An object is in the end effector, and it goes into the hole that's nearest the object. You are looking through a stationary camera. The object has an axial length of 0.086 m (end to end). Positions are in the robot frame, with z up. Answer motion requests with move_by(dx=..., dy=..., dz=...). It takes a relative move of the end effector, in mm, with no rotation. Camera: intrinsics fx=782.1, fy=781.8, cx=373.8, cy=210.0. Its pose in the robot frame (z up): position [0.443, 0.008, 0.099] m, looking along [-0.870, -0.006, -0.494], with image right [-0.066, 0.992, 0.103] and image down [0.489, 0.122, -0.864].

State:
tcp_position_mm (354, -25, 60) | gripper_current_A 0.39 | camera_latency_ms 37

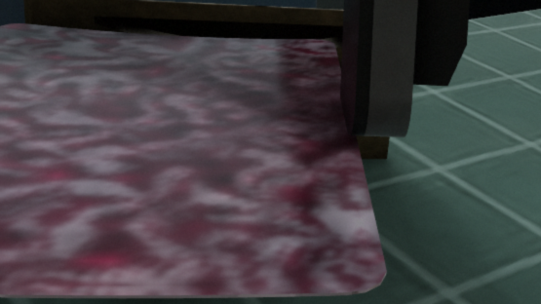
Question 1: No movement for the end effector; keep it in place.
move_by(dx=0, dy=0, dz=0)
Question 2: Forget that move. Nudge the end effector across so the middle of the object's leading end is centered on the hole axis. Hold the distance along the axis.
move_by(dx=-4, dy=15, dz=-1)
